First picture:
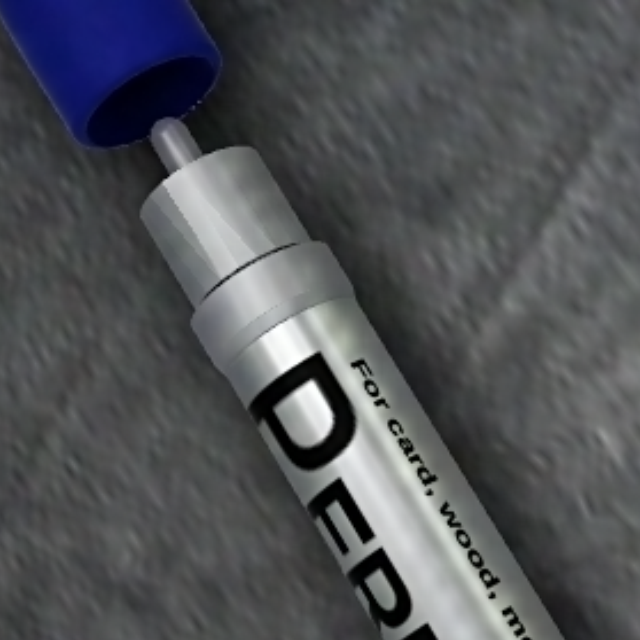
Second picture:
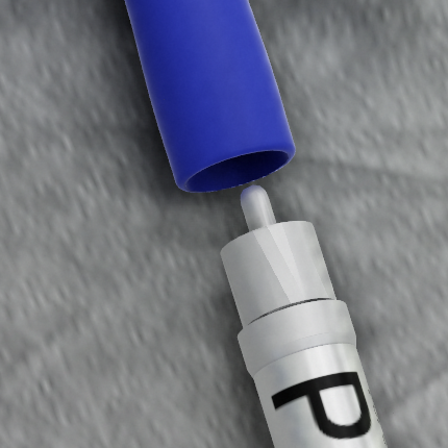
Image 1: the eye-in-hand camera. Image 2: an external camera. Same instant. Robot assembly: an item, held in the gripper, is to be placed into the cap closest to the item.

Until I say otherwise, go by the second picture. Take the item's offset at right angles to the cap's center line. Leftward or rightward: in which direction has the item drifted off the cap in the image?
Rightward
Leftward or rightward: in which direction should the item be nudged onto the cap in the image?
Leftward
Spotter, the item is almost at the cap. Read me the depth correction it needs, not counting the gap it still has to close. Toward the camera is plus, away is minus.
-1 mm
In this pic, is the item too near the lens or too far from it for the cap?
Too near
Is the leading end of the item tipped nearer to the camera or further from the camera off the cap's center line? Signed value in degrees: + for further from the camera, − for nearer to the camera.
1
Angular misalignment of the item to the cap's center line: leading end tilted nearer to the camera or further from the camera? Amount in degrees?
further, 1°
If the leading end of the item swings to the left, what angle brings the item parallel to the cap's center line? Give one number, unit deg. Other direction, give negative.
0
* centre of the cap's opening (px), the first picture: (151,102)
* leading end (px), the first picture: (160,121)
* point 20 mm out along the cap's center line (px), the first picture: (255,270)
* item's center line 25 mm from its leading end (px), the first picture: (290,335)
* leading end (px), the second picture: (250,186)
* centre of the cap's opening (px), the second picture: (237,171)
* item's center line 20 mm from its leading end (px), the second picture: (293,325)
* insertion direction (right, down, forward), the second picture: [-0.28, -0.93, 0.23]
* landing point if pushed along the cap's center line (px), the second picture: (244,166)
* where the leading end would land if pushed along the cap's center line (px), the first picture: (145,97)
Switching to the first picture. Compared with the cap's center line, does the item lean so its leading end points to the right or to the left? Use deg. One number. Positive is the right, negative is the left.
1
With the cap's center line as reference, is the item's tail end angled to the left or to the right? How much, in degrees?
left, 1°
